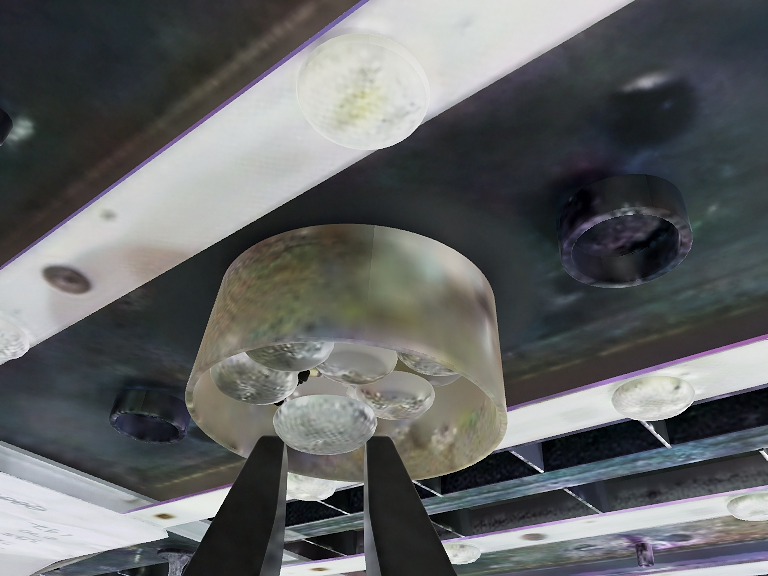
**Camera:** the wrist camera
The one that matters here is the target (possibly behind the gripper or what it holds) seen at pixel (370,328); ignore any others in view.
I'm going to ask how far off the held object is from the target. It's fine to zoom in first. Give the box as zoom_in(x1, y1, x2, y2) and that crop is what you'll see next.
zoom_in(210, 250, 470, 510)
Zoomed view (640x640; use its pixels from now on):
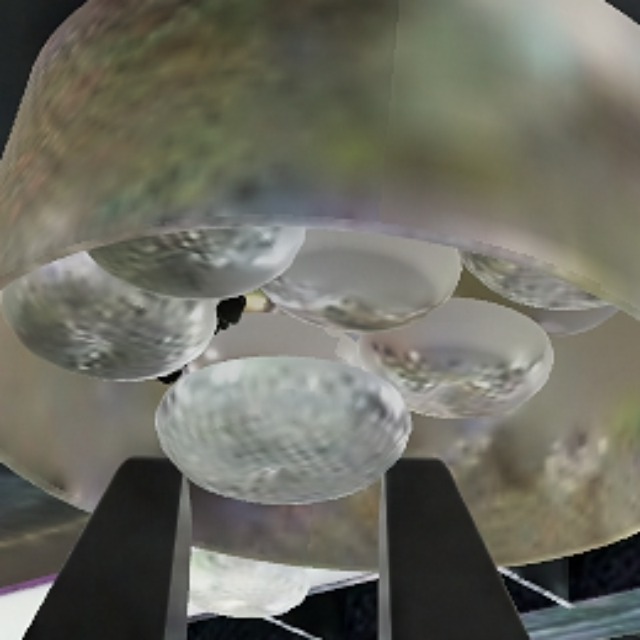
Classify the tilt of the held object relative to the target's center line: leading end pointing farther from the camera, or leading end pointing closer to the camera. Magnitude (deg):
0°
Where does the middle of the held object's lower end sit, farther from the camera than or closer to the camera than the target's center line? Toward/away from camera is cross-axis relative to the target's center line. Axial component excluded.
Farther
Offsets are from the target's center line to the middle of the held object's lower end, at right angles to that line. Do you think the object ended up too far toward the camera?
No
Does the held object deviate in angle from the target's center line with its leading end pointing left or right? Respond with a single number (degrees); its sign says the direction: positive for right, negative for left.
-5
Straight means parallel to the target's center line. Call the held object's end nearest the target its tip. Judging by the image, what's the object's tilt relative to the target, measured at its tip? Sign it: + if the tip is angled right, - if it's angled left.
-5°
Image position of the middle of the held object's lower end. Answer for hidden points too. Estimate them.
(284, 412)
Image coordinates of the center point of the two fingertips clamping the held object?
(296, 475)
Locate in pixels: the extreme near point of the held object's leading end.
(288, 353)
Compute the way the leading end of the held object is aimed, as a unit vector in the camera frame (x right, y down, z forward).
[-0.02, -0.81, 0.59]
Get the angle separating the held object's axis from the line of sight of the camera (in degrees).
65
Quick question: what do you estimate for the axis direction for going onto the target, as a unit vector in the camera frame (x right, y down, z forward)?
[0.07, -0.80, 0.60]
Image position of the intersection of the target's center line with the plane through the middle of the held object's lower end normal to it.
(376, 387)
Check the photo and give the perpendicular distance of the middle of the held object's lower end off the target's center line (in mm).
7
